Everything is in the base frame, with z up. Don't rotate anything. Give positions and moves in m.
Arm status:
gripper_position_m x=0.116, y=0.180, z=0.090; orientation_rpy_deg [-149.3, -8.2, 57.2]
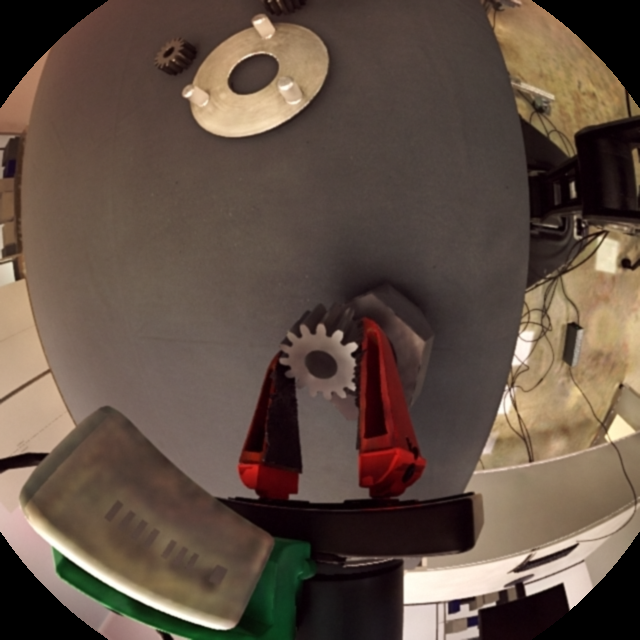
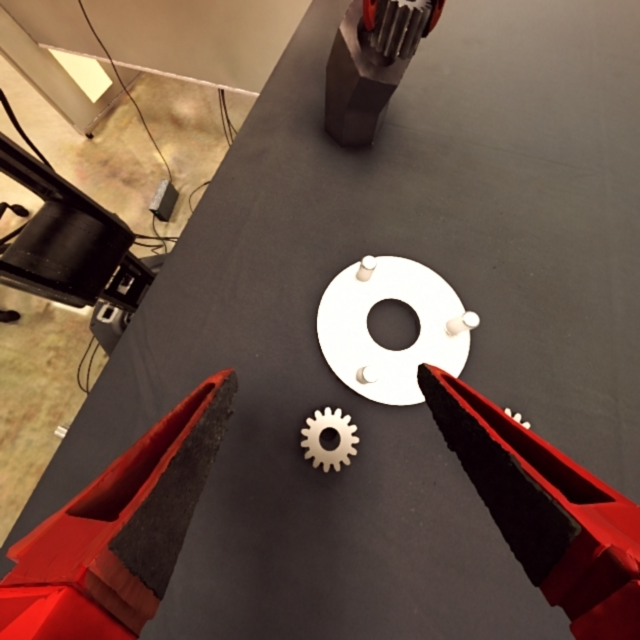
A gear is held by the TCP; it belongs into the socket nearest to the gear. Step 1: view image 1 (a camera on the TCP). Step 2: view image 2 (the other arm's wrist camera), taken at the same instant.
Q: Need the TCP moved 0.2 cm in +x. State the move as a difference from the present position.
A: x=0.002, y=0.000, z=0.000
